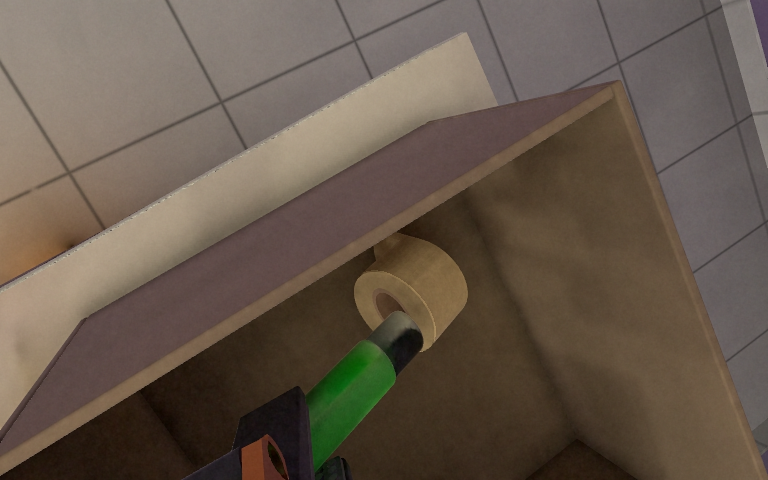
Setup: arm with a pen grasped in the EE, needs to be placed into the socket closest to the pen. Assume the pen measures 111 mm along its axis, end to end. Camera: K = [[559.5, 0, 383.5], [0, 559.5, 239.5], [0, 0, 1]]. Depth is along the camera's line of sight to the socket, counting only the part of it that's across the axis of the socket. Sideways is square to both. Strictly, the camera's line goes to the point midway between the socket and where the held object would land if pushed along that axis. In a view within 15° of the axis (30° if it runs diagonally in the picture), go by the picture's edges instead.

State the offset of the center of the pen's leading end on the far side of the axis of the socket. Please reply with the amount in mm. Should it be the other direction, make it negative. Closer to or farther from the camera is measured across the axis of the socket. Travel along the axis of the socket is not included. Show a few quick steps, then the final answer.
Leading end at [409, 328], socket at [392, 313]
Gap along the axis ≈ 13.9 mm
Pushed straight in, it lands at [428, 307]
Its miss has a component of 28.8 px toward the camera
Scale that way ≈ 1.41 px/mm
Offset = 28.8 / 1.41 = 20.4 mm
So: -20.4

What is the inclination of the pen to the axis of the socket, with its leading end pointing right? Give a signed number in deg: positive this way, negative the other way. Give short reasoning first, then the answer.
Leading end at [409, 328]
50 mm back along its center line: [323, 418]
If it were straight, that would be at [326, 419]
The difference has a component of 2.6 px left
At about 3.03 px/mm, that's 2.6 / 3.03 = 0.9 mm
Its back end leans asin(0.9 / 50) = 1° that way, so its leading end points right
So: 1

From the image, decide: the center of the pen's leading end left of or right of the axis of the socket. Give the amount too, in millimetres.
9.3 mm right

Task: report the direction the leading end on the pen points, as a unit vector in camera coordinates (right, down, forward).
[0.60, -0.50, 0.62]

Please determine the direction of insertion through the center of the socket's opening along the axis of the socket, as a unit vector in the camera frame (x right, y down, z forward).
[0.58, -0.51, 0.63]

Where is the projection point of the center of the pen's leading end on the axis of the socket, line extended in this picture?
[373, 332]
